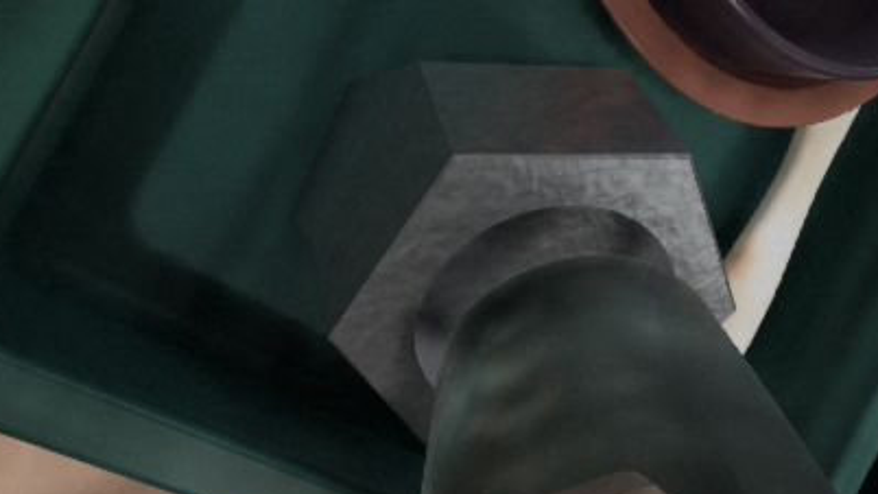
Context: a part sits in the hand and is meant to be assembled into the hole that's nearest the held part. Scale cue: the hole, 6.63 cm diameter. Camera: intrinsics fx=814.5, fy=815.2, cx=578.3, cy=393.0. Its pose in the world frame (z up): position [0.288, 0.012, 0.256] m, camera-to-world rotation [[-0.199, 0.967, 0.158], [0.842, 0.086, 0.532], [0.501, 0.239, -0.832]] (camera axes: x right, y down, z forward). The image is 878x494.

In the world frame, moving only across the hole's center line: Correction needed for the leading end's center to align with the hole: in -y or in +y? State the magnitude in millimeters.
+y, 11 mm
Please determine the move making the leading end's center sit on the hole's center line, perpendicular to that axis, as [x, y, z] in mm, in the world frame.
[13.5, 10.7, -7.4]
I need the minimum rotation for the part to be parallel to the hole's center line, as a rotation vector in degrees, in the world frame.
[-5, -4, 3]
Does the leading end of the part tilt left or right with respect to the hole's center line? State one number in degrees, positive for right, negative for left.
7.3
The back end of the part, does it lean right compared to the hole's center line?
No
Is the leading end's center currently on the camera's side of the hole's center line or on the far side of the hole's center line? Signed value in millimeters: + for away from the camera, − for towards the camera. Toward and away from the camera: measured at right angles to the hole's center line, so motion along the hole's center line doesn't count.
-19
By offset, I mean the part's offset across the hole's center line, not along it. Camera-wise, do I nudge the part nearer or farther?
farther
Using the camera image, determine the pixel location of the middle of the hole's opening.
x=549, y=324
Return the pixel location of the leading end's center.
x=577, y=361
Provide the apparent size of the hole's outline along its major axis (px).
271 px
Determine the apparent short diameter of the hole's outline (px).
200 px
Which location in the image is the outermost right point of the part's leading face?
x=710, y=318
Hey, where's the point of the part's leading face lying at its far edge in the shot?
x=609, y=439
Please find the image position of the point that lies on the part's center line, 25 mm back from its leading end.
x=600, y=459
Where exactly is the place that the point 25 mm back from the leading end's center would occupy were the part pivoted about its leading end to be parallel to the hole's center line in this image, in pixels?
x=617, y=454
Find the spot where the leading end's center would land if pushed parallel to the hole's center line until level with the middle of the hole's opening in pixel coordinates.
x=535, y=264
